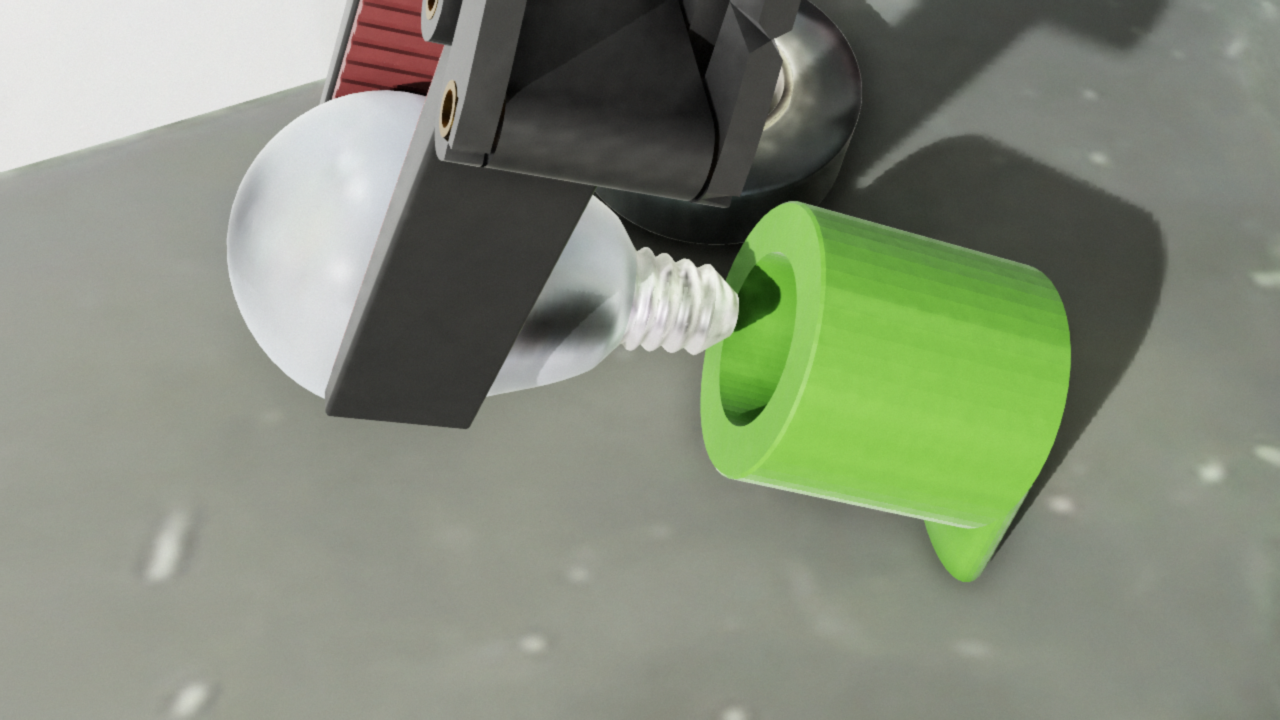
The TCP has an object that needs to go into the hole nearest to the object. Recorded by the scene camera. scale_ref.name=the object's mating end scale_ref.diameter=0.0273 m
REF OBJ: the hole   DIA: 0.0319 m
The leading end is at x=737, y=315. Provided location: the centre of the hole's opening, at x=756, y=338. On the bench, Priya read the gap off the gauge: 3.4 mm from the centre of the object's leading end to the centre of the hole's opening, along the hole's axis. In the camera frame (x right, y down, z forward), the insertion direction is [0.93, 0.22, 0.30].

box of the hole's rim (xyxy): [719, 252, 796, 426]
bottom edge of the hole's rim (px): x=734, y=426
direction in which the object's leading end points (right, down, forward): [0.96, 0.16, 0.24]
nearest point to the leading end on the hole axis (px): x=738, y=334
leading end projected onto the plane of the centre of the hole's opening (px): x=754, y=320
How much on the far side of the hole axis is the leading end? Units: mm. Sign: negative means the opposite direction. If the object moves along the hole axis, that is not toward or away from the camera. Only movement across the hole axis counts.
+2.9
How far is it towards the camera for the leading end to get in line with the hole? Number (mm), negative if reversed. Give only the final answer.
+2.9
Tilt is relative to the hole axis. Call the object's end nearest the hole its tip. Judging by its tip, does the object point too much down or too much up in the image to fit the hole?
up
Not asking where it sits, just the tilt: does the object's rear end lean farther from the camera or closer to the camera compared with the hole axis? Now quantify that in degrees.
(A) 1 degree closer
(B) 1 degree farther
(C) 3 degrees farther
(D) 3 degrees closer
C
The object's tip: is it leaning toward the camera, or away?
toward
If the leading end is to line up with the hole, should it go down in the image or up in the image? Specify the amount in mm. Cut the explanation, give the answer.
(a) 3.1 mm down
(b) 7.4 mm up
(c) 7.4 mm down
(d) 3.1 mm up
a
